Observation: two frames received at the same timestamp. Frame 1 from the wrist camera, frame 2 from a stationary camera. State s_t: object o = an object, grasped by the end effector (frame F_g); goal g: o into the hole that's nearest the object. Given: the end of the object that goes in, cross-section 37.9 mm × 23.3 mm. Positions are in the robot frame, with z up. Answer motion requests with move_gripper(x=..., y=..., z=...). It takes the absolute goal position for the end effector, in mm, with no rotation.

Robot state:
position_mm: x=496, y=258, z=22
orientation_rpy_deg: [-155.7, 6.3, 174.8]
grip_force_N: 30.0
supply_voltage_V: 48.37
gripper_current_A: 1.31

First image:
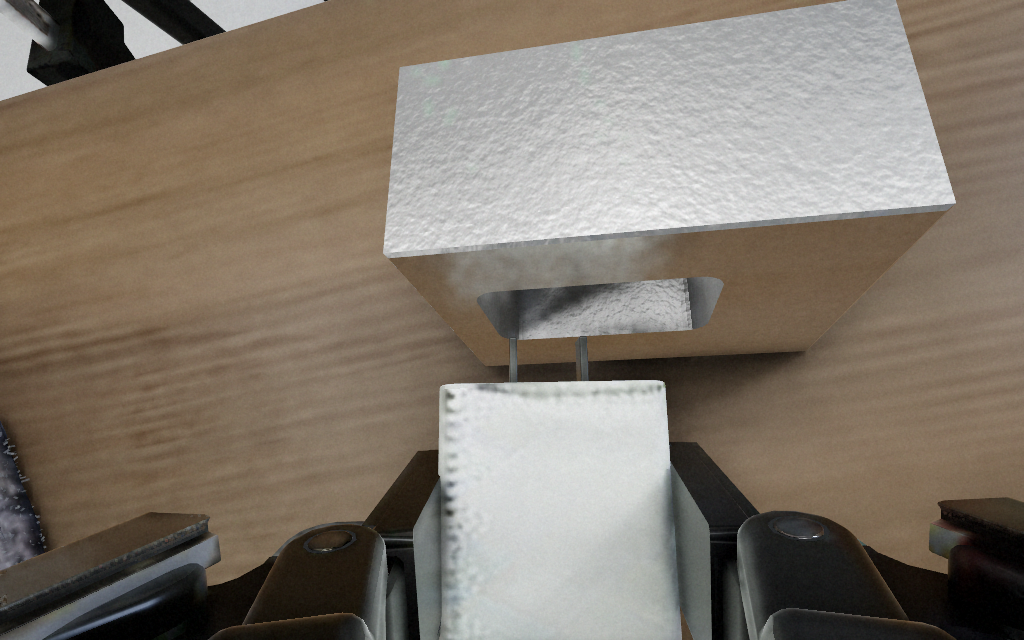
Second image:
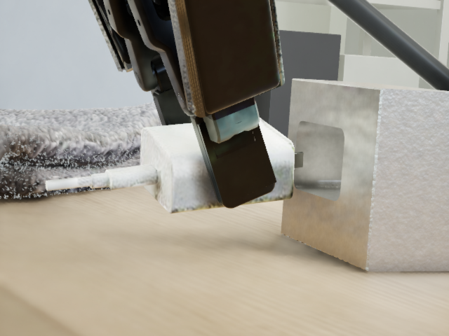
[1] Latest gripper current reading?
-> 1.31 A
